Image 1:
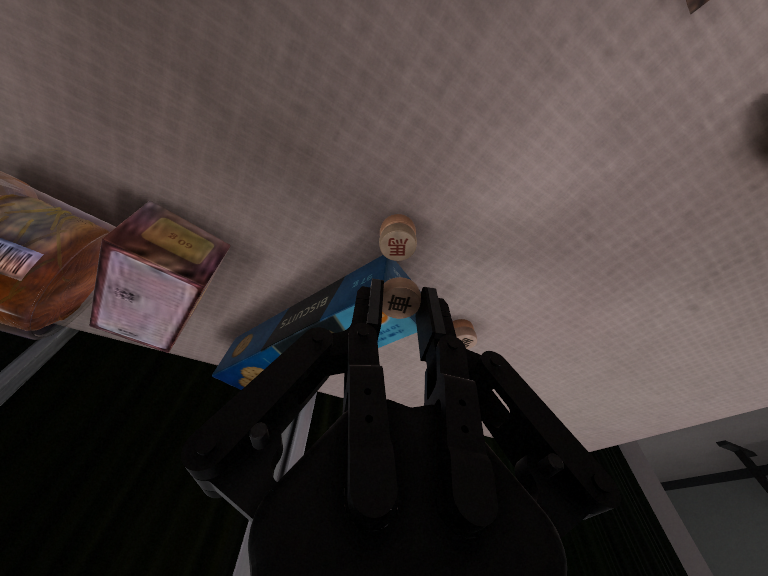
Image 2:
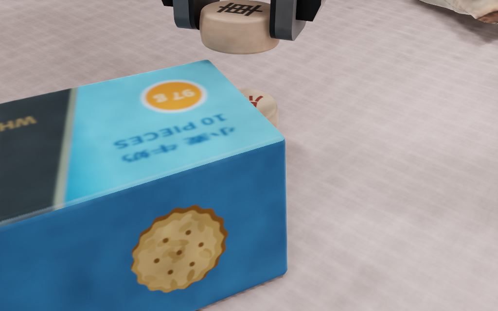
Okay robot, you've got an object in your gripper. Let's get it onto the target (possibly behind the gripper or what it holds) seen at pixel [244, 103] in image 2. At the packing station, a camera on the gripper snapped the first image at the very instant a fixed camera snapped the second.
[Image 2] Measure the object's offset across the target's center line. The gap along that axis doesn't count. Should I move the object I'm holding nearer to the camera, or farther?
I should move it farther.
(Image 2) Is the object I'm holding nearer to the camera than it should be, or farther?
It's nearer than it should be.
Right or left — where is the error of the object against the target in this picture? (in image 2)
Left
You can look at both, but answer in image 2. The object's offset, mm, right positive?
-1.3 mm
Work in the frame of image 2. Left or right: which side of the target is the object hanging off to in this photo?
left
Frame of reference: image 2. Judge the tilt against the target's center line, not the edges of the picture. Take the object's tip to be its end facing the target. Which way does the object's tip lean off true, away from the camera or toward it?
Toward
